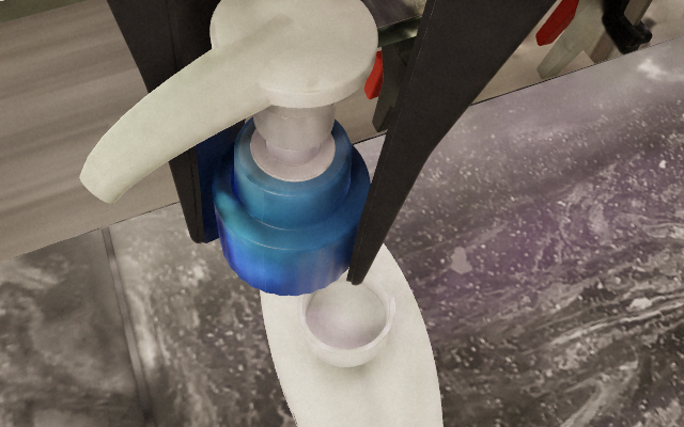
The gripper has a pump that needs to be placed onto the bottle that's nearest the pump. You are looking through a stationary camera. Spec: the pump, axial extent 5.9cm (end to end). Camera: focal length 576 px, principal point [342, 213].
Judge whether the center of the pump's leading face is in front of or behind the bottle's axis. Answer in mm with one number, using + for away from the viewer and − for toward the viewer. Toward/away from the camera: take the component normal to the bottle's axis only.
6.3
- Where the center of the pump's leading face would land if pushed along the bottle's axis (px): [300, 287]
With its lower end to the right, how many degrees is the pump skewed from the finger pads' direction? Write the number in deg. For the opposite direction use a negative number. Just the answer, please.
0
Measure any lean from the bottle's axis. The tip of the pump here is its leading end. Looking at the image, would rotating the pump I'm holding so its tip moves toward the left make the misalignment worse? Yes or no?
Yes
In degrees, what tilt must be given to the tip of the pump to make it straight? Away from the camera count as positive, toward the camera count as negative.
+2°
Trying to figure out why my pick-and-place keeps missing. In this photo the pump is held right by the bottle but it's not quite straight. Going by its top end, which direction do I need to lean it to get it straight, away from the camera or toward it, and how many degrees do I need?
Toward the camera, 2°
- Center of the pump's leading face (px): [290, 233]
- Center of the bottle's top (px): [346, 306]
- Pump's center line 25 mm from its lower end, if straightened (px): [280, 173]
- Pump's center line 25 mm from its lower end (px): [291, 169]
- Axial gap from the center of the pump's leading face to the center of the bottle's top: 34.0 mm
